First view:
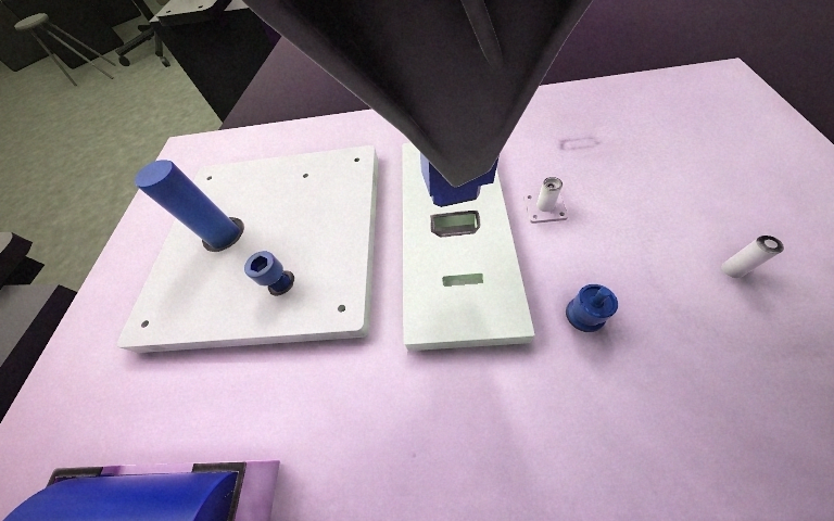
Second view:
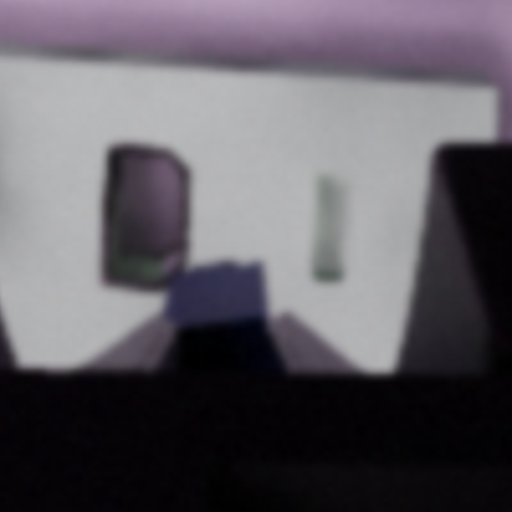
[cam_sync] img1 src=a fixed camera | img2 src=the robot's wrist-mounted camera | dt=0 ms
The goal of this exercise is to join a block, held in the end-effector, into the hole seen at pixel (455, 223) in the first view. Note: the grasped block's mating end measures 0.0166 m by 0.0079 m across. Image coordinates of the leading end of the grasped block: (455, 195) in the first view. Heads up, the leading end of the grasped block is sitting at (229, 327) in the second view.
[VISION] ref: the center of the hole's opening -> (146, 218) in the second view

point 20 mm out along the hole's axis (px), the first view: (454, 193)
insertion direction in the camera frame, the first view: [0.13, 0.51, 0.85]
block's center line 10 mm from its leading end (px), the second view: (228, 359)
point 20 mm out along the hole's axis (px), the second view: (135, 272)
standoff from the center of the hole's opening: 33.9 mm
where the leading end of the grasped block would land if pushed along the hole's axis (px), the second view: (231, 227)
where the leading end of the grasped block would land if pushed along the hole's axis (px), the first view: (457, 248)
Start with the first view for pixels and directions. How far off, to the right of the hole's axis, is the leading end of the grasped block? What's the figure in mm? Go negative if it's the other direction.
0.4
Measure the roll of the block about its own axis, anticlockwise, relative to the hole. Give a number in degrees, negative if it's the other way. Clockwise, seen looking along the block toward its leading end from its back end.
11.5
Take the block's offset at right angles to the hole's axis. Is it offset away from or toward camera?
Toward
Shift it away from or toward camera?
Away
